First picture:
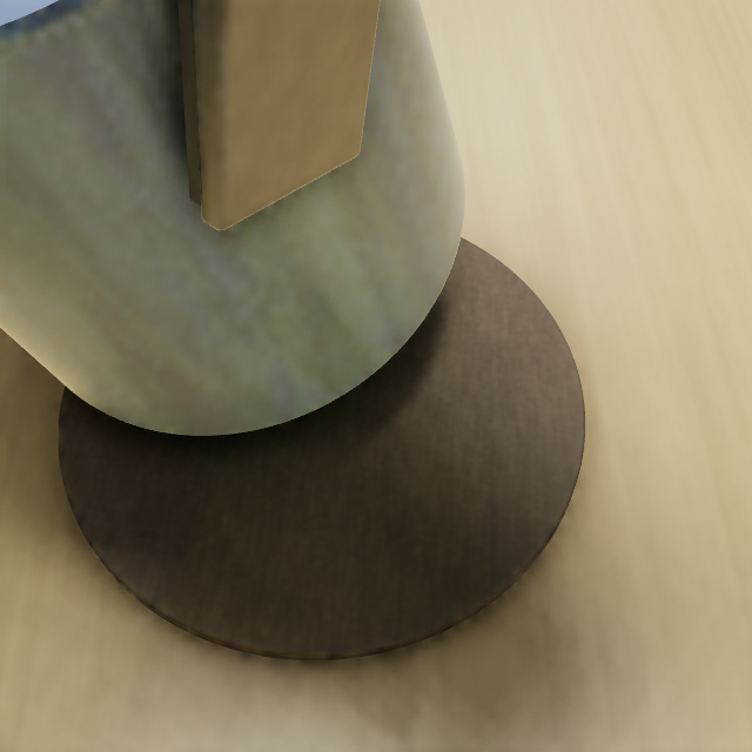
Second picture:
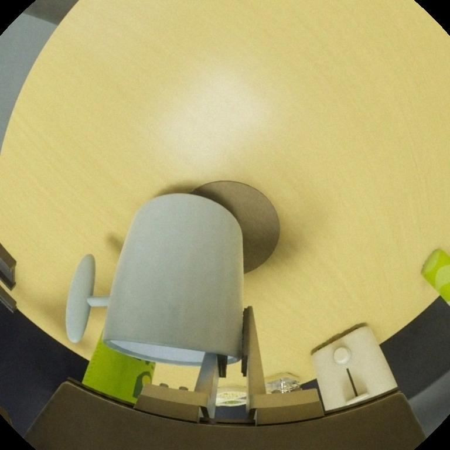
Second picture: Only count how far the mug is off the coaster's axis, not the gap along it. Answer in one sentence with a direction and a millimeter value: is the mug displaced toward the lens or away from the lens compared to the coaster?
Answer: It is displaced 4.8 mm toward the lens.
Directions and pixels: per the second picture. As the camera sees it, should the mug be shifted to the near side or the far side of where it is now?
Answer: the far side
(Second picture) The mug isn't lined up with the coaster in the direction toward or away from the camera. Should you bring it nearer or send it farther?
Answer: Farther
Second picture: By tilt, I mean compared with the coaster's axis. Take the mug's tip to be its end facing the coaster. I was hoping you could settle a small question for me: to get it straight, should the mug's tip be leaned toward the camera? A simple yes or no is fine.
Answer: No
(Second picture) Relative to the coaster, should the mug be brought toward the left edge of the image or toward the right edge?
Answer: It should be brought toward the right edge.
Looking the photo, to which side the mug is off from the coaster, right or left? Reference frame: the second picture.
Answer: Left
